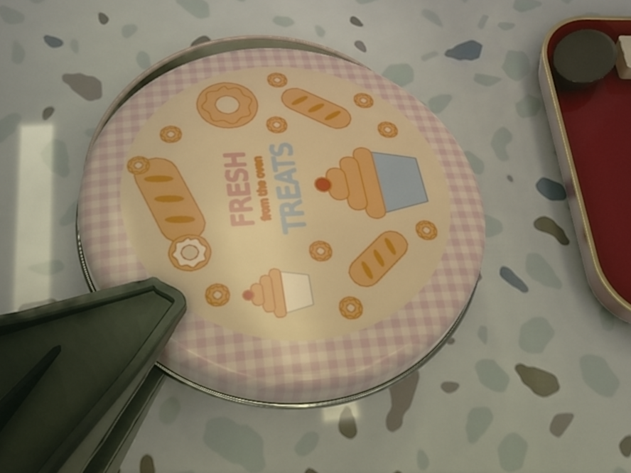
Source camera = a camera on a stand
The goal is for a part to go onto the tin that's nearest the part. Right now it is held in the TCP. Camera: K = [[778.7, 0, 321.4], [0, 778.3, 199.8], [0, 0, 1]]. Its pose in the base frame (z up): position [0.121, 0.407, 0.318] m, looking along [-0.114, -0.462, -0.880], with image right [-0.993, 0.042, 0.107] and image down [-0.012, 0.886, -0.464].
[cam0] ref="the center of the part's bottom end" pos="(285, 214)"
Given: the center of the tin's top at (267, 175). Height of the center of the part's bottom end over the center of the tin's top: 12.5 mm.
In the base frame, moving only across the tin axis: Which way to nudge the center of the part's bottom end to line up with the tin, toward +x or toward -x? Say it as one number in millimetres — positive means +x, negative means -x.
+5.5
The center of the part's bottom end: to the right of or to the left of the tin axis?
right
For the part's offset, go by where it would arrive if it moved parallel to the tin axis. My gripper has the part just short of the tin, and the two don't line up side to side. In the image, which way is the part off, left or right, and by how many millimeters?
Right, 8.0 mm
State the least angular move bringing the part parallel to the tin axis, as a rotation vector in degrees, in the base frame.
[-6, 2, 0]
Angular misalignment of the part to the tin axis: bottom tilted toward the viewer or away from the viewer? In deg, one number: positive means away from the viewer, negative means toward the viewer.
-7
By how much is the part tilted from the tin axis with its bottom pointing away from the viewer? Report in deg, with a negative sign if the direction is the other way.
-7
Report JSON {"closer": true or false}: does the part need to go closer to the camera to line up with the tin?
{"closer": false}
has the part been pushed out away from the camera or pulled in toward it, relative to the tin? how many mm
pulled in toward the camera, 21.4 mm
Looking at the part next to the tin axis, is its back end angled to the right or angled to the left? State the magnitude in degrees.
right, 1 degree
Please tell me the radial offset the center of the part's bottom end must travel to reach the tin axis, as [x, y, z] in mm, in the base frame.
[5.5, -22.2, 0.0]
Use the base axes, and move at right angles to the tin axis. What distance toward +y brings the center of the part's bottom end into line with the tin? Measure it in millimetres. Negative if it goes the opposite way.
-22.2
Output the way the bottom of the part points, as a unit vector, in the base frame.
[0.04, 0.11, -0.99]
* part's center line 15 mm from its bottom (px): (289, 189)
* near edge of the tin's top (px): (245, 350)
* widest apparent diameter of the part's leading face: 407 px
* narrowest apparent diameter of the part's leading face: 340 px
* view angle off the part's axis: 34 degrees
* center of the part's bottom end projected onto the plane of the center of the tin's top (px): (282, 229)
